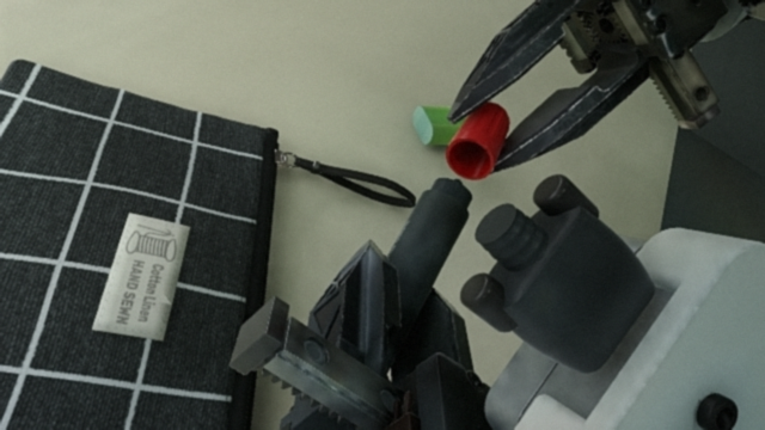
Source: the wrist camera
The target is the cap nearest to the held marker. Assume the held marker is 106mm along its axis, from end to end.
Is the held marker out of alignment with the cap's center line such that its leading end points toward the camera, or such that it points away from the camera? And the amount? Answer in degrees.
20 degrees toward
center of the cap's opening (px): (469,159)
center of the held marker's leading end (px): (459,180)
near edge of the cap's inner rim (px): (477,143)
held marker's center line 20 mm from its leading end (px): (435,223)
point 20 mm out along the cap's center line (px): (453,190)
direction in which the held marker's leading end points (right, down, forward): [0.47, -0.79, 0.39]
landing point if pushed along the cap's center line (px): (469,160)
